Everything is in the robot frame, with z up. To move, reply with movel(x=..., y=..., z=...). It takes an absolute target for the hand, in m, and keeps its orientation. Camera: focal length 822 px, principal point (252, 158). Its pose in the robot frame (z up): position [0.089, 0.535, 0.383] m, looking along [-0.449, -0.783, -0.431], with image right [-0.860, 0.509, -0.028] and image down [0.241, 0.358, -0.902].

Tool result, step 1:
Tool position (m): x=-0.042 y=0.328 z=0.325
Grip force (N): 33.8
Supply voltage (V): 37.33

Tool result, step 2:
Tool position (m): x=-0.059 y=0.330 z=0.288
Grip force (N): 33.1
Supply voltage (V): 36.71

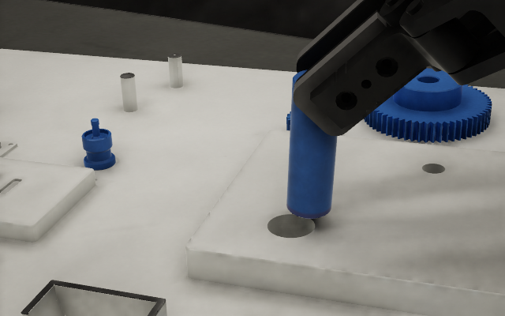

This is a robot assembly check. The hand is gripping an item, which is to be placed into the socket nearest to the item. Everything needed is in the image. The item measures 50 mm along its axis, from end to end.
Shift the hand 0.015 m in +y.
movel(x=-0.059, y=0.345, z=0.288)
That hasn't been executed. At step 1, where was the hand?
x=-0.042 y=0.328 z=0.325
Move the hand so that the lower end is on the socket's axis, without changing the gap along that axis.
movel(x=-0.053, y=0.328, z=0.288)
